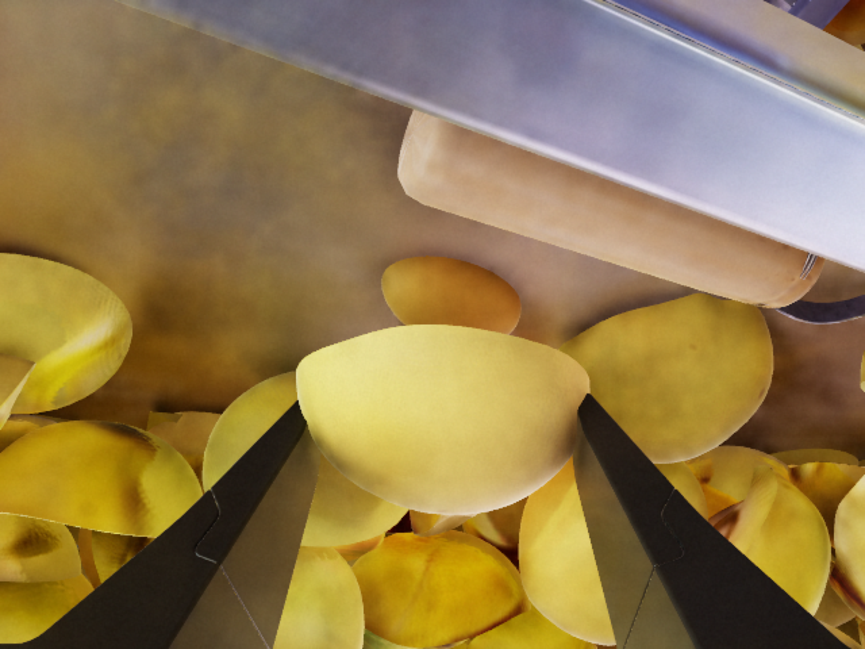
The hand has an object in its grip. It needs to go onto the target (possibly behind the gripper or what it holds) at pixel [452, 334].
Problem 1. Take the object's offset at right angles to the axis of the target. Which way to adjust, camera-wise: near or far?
Far.
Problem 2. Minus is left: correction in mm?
2 mm
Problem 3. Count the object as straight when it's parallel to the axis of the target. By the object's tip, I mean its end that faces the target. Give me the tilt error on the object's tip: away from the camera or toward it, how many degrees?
Toward the camera, 9°
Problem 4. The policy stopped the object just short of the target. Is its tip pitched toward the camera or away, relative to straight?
Its tip is pitched toward the camera.
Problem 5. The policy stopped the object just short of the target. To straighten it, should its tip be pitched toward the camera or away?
Its tip should be pitched away from the camera.
